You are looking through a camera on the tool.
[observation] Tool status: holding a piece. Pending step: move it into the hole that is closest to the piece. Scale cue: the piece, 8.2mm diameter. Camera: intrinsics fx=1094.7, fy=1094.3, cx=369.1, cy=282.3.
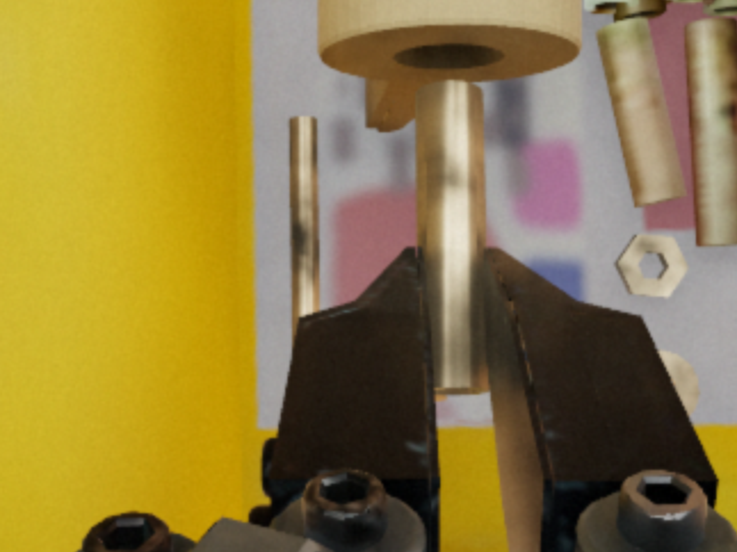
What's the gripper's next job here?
Tilt the piece's rear end 11.1° away from the camera, pivoting on its leading end. Shift the piece 7.0 mm towards the camera. Then slide it straight in.
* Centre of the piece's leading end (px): [449, 93]
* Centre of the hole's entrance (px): [448, 57]
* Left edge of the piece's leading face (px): [415, 94]
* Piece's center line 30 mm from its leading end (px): [453, 332]
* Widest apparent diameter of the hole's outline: 113 px
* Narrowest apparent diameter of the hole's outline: 26 px
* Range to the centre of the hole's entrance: 13.2 cm
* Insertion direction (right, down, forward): [0.00, -1.00, 0.02]
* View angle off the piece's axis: 67.9°
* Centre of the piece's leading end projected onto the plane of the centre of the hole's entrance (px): [449, 70]
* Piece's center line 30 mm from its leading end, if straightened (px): [450, 335]
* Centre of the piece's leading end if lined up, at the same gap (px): [448, 82]
